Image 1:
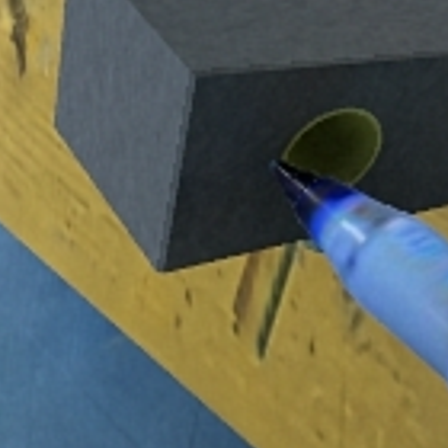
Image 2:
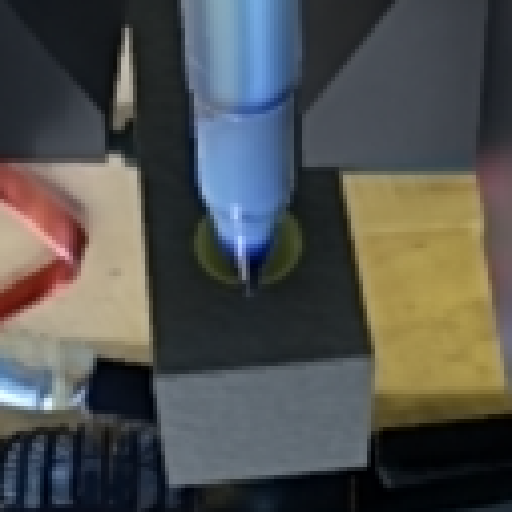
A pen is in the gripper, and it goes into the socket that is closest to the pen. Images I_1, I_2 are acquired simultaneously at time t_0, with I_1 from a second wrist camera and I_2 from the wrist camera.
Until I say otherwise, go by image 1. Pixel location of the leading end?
(272, 162)

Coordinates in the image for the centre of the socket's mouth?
(332, 155)

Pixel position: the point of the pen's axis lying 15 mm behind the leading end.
(383, 255)

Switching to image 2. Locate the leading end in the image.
(250, 293)

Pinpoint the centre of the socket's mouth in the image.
(248, 241)

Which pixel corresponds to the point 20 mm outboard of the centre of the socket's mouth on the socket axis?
(244, 122)

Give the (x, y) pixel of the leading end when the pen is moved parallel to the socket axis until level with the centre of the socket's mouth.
(250, 294)

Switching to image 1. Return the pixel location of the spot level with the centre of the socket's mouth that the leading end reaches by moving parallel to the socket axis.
(271, 161)

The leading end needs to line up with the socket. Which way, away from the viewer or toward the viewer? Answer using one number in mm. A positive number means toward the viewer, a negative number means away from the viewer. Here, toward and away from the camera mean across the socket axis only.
-5

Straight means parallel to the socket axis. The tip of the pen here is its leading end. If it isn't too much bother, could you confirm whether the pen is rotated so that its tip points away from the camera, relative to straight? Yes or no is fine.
No

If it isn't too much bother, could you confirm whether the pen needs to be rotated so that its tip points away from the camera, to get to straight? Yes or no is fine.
Yes

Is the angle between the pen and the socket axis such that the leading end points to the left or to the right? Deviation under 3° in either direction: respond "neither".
Left

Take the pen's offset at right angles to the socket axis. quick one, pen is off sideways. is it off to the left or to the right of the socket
to the left
